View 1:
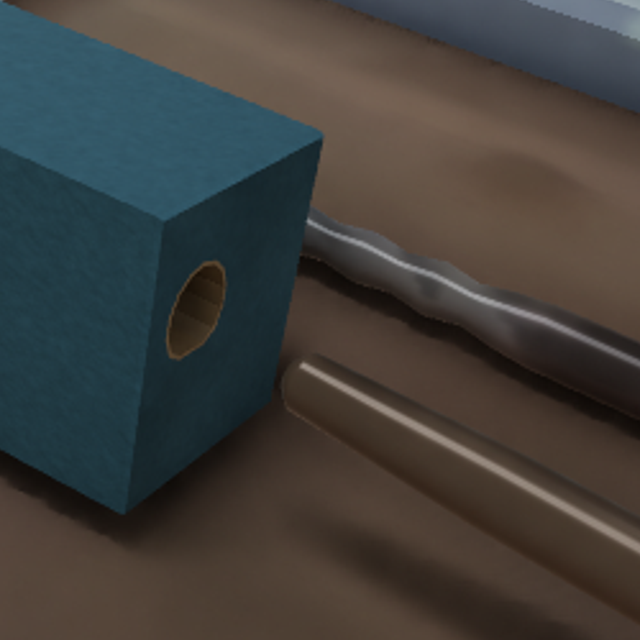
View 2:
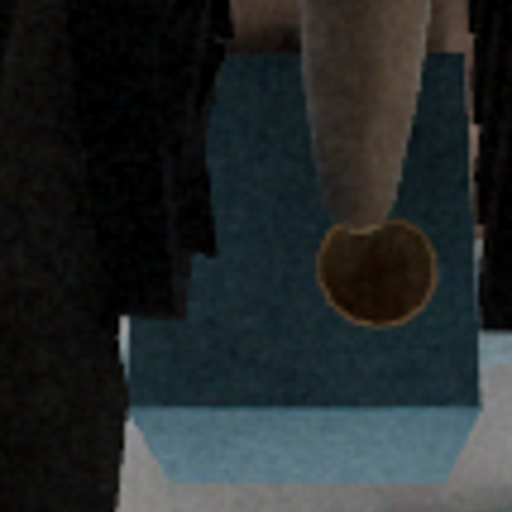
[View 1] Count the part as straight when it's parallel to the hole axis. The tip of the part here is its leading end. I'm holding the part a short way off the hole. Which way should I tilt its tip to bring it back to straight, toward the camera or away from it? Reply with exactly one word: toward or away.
away

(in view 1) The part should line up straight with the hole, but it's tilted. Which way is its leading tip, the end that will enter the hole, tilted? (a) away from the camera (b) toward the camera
b

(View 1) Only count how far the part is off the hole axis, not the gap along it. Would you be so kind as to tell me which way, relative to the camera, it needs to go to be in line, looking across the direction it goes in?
Toward the camera

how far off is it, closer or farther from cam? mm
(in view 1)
farther, 3 mm

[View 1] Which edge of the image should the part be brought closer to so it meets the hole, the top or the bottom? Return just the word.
top

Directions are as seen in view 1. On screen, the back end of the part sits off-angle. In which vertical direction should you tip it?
Up
